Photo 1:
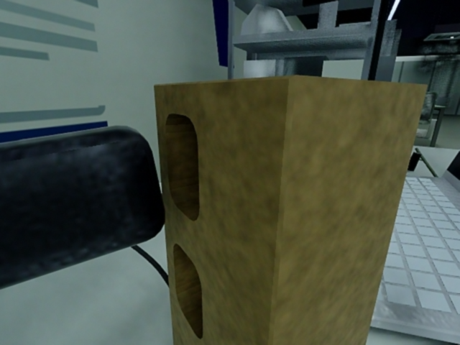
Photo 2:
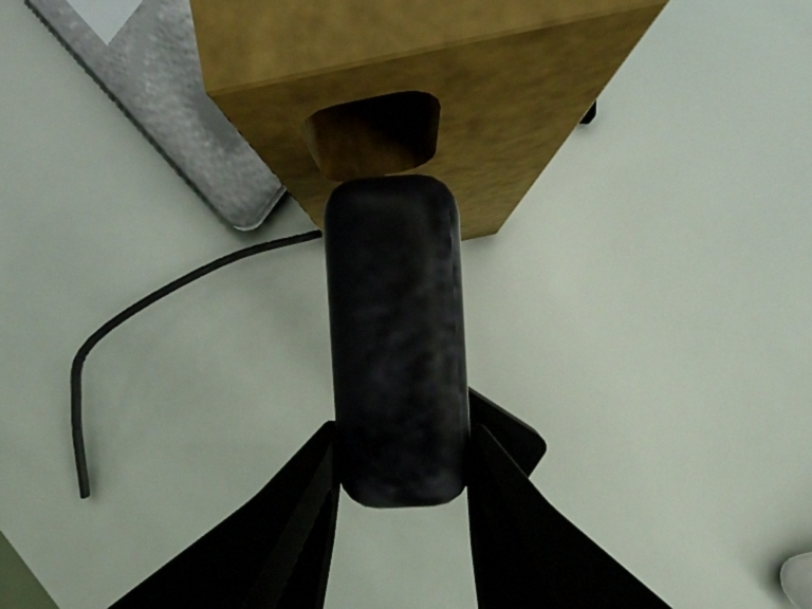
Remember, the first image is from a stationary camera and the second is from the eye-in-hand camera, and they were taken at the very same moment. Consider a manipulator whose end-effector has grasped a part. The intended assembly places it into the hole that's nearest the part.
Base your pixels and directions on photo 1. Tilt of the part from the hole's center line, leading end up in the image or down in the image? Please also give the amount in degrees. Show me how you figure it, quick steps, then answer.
Leading end at x=156, y=176
30 mm back along its center line: x=61, y=199
If it were straight, that would be at x=57, y=193
The difference has a component of 7.0 px down in the image
At about 3.22 px/mm, that's 7.0 / 3.22 = 2.2 mm
Its back end leans asin(2.2 / 30) = 4° that way, so its leading end points up in the image
Final answer: up, 4 degrees

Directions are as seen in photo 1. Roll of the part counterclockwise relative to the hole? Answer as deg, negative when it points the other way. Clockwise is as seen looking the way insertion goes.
1

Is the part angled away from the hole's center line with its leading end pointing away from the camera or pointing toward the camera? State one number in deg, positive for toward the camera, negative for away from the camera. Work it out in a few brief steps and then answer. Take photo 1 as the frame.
If it were straight, the part would be seen about 74° from end-on
It's seen about 85° from end-on
Its back end leans 85 - 74 = 11° away from the camera, so its leading end points toward the camera
Final answer: 11

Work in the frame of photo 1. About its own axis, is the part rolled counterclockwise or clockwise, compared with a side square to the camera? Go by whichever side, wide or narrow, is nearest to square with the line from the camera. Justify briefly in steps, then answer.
Across its leading end, its midline runs from x=146, y=135 to x=164, y=213
Square to the camera, that would run from x=145, y=135 to x=166, y=217
So it's rolled about 19° clockwise
Final answer: clockwise

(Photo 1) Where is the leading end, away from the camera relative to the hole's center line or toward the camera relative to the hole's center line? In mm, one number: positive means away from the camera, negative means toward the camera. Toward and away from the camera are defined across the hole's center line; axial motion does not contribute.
-1.0
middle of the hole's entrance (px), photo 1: x=180, y=166
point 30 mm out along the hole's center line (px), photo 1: x=94, y=180
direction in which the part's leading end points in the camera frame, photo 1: [0.90, -0.24, 0.37]
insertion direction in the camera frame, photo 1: [0.83, -0.16, 0.53]
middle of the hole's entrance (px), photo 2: x=375, y=144
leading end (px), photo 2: x=391, y=187
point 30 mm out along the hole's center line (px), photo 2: x=400, y=266
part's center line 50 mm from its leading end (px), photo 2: x=401, y=394
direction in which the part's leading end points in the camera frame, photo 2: [-0.05, -1.00, -0.04]
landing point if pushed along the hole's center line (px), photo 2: x=382, y=146
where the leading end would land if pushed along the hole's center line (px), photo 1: x=182, y=172

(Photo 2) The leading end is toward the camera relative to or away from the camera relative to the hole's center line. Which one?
away

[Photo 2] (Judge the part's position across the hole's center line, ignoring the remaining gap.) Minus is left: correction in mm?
-1.6 mm

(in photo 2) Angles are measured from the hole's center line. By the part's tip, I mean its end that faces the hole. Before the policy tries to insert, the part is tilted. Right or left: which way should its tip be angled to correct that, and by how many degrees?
Left, 9 degrees

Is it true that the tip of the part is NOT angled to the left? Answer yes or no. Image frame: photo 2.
yes
